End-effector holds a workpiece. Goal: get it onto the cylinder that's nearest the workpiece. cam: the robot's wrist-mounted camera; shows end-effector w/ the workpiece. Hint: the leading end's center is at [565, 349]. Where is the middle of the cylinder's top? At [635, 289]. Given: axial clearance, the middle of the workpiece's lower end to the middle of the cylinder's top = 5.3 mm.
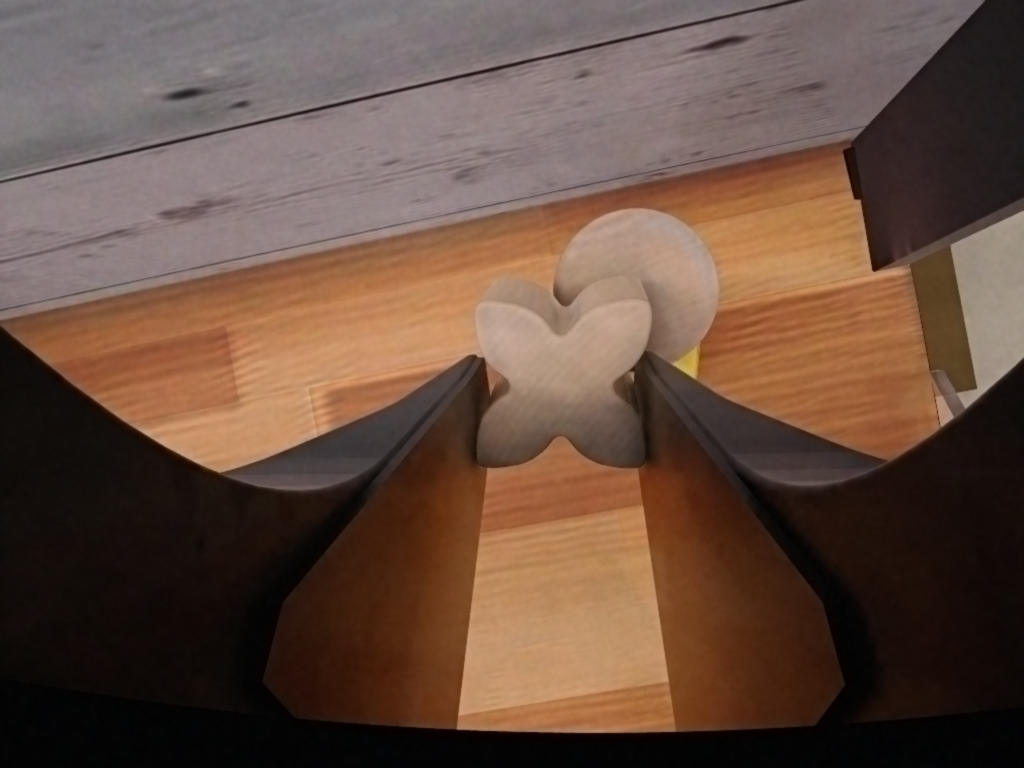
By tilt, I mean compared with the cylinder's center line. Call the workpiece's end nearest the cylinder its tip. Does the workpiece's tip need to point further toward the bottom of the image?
Yes
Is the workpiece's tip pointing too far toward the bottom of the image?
No
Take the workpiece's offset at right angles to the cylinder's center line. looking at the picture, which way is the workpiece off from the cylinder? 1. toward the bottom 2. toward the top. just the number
1
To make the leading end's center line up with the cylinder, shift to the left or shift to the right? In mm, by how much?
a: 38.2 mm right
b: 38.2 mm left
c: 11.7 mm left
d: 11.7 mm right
d
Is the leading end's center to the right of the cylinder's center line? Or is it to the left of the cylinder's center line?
Left
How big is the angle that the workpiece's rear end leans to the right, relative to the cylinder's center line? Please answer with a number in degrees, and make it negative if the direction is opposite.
1
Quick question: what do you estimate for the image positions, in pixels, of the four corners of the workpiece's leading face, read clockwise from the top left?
[488, 277], [641, 275], [639, 419], [493, 418]
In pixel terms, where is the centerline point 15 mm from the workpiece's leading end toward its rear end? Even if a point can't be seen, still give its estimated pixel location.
[562, 370]
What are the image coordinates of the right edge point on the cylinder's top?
[720, 288]
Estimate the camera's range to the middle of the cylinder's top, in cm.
14.9 cm
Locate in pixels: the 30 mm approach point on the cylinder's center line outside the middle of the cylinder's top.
[644, 259]
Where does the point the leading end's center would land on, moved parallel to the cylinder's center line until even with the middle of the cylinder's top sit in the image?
[566, 351]
